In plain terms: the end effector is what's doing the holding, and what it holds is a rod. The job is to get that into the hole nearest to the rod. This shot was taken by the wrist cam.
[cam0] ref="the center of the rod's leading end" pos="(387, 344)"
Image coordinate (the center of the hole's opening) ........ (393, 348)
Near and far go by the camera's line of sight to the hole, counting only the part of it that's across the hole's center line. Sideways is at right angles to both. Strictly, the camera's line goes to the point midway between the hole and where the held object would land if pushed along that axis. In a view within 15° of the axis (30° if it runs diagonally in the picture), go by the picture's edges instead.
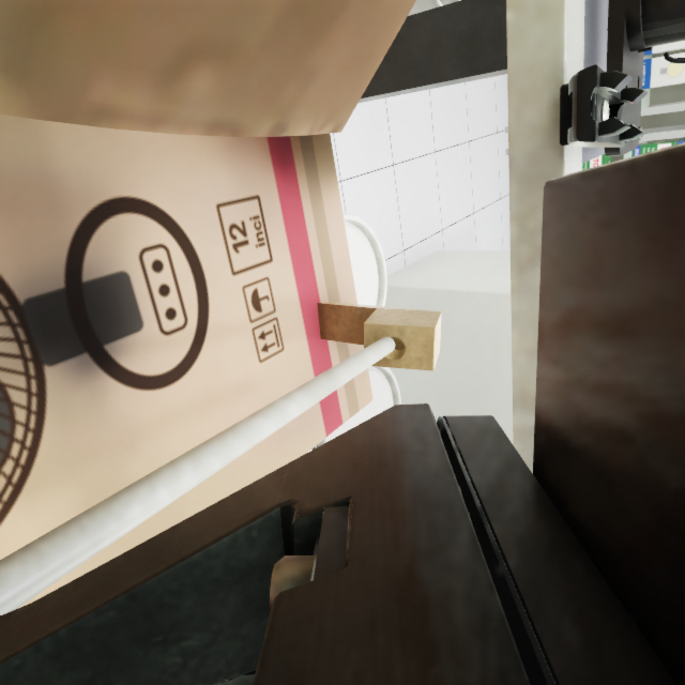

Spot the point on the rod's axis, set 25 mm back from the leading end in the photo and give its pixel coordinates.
(367, 357)
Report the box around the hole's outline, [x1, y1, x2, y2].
[381, 337, 405, 360]
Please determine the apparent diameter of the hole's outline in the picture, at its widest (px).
24 px
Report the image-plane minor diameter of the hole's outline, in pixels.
23 px
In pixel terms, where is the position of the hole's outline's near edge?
(399, 338)
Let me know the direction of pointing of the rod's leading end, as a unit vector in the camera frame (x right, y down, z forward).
[0.39, -0.19, 0.90]
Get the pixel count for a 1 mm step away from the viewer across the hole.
2.1
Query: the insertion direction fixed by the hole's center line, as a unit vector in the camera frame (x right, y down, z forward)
[0.26, -0.29, 0.92]
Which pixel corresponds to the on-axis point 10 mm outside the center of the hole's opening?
(389, 355)
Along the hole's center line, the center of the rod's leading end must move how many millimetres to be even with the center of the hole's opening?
2.5 mm
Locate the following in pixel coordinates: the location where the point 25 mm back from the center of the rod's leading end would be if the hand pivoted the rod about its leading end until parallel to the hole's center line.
(375, 362)
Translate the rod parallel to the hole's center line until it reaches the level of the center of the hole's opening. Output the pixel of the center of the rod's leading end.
(388, 343)
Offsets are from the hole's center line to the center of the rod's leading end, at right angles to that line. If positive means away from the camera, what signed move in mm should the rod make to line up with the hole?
+1.0 mm
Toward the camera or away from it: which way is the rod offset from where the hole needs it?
Toward
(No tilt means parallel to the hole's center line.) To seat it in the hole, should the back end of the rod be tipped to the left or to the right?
right
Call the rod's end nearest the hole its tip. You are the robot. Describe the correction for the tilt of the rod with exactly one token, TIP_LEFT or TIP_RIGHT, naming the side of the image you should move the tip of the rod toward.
TIP_LEFT
